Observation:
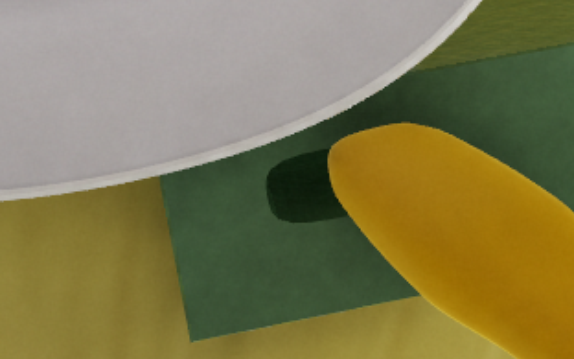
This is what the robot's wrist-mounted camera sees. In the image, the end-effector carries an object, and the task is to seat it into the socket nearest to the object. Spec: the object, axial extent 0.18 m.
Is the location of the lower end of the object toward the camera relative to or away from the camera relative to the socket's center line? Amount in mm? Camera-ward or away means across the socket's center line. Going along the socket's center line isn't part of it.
6.8 mm toward

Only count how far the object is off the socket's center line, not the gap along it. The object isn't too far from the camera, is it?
No, it isn't.

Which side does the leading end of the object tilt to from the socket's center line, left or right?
Left

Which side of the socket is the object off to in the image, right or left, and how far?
Right, 5.8 mm

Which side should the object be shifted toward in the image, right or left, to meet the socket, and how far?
Left, 5.8 mm

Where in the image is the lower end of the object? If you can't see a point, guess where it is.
(367, 145)

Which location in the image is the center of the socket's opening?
(340, 182)

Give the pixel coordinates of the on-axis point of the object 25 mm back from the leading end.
(432, 198)

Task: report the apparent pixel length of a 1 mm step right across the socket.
6.7

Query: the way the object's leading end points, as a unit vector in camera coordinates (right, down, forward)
[-0.43, -0.27, 0.86]

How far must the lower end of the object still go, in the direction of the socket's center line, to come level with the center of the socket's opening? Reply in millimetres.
7.3 mm

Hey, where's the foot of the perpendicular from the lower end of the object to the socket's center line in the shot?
(347, 199)

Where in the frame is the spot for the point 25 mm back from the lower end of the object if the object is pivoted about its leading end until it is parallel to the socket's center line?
(395, 208)

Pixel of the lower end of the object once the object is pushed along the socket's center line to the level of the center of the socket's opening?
(360, 128)
